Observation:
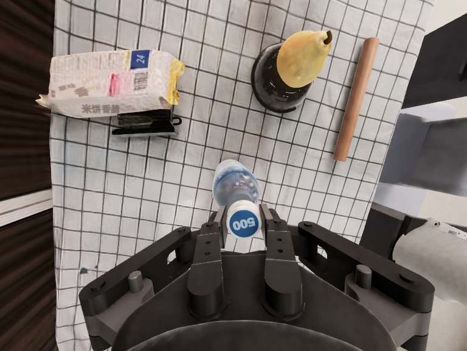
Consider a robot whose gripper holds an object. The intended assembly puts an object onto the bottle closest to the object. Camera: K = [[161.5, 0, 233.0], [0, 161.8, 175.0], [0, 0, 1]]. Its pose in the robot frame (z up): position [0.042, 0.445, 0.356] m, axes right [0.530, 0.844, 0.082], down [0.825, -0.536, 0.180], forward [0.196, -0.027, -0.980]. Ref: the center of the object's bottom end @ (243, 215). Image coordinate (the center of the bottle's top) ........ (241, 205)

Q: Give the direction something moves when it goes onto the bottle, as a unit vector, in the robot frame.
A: [0.00, 0.00, -1.00]

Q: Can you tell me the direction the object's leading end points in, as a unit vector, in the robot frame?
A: [0.09, 0.09, -0.99]

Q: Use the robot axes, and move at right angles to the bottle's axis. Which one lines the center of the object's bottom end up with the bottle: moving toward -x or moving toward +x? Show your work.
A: Move to the right ≈ 1.2 mm, along [0.23, 0.97, 0.00]
Move away from the viewer ≈ -4.8 mm, along [0.97, -0.23, 0.00]
x: 1.2 × 0.23 + -4.8 × 0.97 = -4.4 mm
Answer: -x

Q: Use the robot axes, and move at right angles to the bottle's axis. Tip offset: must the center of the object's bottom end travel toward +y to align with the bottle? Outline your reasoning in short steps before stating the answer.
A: Move to the right ≈ 1.2 mm, along [0.23, 0.97, 0.00]
Move away from the viewer ≈ -4.8 mm, along [0.97, -0.23, 0.00]
y: 1.2 × 0.97 + -4.8 × -0.23 = 2.3 mm
Answer: yes

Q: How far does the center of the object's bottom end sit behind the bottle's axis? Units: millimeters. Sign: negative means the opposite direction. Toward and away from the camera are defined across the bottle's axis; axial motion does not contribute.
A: 4.8

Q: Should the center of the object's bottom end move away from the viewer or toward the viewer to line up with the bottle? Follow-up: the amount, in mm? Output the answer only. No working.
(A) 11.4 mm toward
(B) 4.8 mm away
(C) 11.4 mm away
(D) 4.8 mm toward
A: D

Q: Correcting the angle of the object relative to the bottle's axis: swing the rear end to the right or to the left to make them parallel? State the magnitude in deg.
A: right, 6 deg

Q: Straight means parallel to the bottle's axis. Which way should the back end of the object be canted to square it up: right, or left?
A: It should be canted right.

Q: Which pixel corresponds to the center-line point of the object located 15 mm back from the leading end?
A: (243, 222)

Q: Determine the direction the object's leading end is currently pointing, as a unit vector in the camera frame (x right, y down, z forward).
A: [0.05, -0.16, 0.99]

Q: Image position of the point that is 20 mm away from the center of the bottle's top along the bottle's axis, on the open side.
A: (244, 213)

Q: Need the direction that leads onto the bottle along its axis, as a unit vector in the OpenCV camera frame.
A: [-0.08, -0.18, 0.98]

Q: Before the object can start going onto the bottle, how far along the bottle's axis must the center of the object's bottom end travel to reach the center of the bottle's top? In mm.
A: Hard to tell at this size: about 12 to 30 mm. A closer look would settle it.

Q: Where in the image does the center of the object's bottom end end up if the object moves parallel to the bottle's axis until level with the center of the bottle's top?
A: (241, 209)
